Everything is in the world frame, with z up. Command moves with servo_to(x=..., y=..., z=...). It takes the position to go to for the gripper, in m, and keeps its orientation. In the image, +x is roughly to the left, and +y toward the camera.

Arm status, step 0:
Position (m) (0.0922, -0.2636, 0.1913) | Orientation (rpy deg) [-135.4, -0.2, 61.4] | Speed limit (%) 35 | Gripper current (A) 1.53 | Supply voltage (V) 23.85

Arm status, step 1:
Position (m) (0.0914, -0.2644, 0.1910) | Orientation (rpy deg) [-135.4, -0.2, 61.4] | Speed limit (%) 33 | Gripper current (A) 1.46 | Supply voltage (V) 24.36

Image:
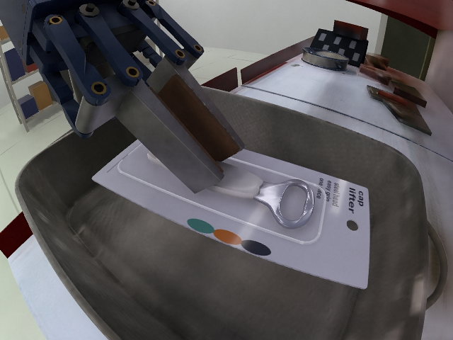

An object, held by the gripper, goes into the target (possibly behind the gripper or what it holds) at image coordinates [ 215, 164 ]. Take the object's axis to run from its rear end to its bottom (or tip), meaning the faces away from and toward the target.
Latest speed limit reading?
33%
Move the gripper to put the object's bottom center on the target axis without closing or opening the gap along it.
servo_to(x=0.1000, y=-0.2955, z=0.1910)
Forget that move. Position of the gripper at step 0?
(0.0922, -0.2636, 0.1913)
